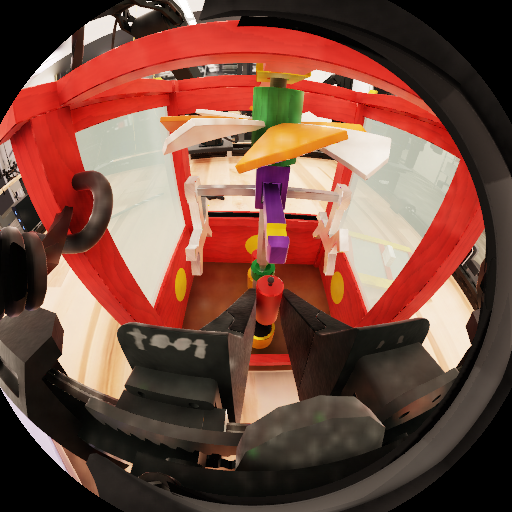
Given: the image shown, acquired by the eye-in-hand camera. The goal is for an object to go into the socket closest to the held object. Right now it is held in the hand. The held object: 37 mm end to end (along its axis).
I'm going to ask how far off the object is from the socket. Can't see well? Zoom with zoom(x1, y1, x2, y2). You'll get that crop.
zoom(210, 250, 310, 350)
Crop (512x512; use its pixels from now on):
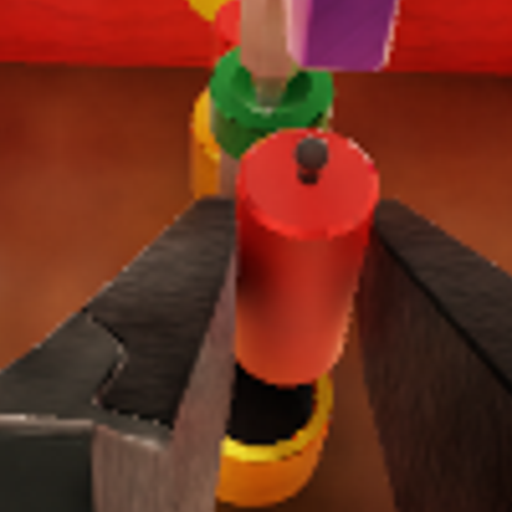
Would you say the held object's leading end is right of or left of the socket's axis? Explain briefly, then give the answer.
Lower end at (286, 337), socket at (258, 393)
Gap along the axis ≈ 12.9 mm
Pushed straight in, it lands at (278, 382)
Its miss has a component of 18.3 px right
Scale that way ≈ 7.52 px/mm
Offset = 18.3 / 7.52 = 2.4 mm
Answer: Right
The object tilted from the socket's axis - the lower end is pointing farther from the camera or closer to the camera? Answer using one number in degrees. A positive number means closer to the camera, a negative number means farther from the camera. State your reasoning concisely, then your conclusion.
If it were straight, the object would be seen about 28° from end-on
It's seen about 30° from end-on
Its upper end leans 30 - 28 = 2° farther from the camera, so its lower end points closer to the camera
Answer: +2
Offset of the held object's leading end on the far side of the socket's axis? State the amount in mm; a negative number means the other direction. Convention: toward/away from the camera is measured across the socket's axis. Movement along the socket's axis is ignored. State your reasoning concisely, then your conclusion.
Lower end at (286, 337), socket at (258, 393)
Gap along the axis ≈ 12.9 mm
Pushed straight in, it lands at (278, 382)
Its miss has a component of 14.2 px farther from the camera
Scale that way ≈ 6.67 px/mm
Offset = 14.2 / 6.67 = 2.1 mm
Answer: +2.1
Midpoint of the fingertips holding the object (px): (294, 245)
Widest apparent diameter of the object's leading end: 114 px
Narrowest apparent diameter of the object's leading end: 97 px
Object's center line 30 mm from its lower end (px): (307, 189)
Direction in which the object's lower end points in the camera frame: [-0.03, 0.73, 0.68]
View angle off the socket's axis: 25°
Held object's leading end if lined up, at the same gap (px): (264, 350)
